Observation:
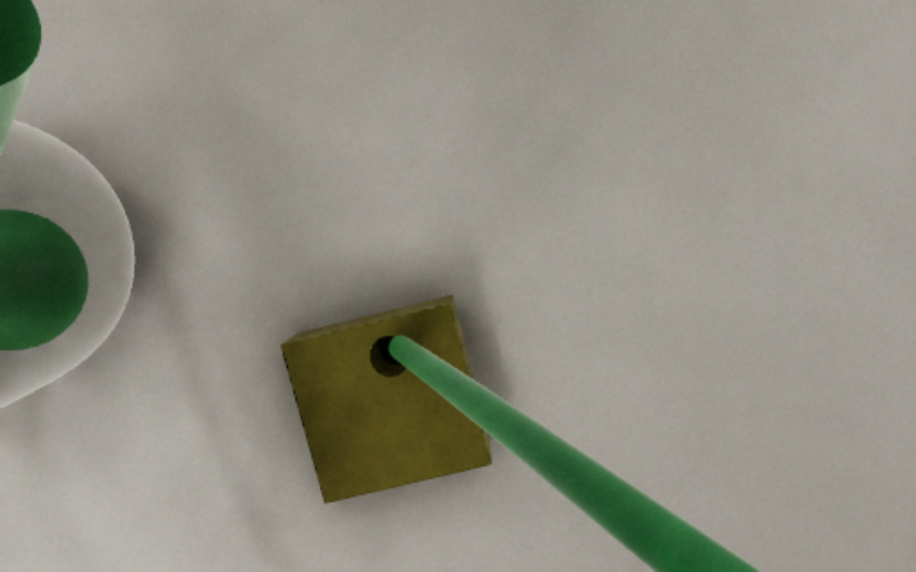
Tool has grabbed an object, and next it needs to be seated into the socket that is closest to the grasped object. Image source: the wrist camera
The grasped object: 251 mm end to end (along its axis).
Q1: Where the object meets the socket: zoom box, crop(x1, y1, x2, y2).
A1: crop(350, 230, 530, 410)
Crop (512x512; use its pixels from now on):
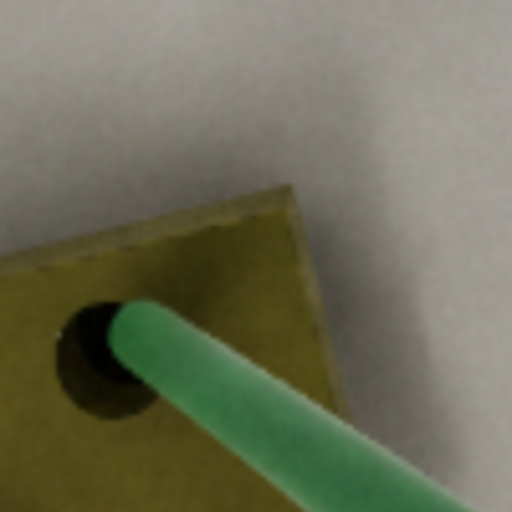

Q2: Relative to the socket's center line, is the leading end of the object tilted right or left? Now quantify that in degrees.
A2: 20.5° left

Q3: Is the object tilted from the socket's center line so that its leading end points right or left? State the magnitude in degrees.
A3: 20.5° left

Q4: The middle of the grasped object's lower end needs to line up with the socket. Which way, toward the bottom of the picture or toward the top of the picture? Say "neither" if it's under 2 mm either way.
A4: down

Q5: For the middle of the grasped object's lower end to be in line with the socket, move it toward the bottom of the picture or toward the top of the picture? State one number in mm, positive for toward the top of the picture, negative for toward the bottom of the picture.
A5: -4

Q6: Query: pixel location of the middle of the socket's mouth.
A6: [111, 361]

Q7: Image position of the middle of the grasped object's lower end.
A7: [143, 335]

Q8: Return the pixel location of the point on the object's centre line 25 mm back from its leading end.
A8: [206, 383]

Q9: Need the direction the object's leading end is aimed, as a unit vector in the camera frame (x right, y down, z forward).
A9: [-0.33, -0.11, 0.94]

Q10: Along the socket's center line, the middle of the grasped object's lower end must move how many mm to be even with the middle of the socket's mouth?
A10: Hard to tell when looking along the axis: probably 0 to 6 mm. A look from the side would settle it.

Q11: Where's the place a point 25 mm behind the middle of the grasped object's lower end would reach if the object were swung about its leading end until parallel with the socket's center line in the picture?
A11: [116, 384]

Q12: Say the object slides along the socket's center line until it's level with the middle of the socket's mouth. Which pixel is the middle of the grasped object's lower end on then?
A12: [146, 330]

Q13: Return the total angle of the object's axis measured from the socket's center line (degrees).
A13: 20.5
